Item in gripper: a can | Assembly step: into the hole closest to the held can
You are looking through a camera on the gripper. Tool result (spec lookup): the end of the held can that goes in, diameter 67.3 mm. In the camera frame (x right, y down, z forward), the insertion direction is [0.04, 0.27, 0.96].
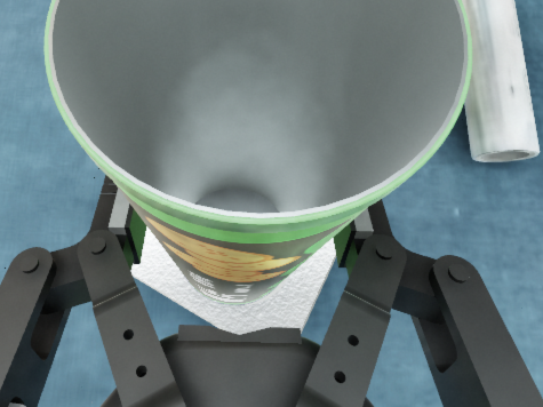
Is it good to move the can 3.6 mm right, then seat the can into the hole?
Not yet. Tilt the can's top 9° down in the image, pivoting on its bottom. Then make that move, and push it straight in.

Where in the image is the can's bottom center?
[233, 244]

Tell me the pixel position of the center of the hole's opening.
[239, 244]

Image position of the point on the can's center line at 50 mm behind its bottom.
[235, 225]

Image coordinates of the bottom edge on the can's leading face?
[234, 305]

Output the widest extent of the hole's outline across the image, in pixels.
118 px

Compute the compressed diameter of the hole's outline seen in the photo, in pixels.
113 px

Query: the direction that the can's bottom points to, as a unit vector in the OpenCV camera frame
[0.02, 0.42, 0.91]

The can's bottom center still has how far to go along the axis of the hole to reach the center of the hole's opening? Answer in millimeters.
Can't tell exactly from nearly end-on: probably 0 to 23 mm. A look from the side would settle it.

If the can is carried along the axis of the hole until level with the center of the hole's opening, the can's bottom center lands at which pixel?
[233, 244]

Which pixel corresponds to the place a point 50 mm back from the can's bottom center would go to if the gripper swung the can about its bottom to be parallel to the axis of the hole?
[233, 241]
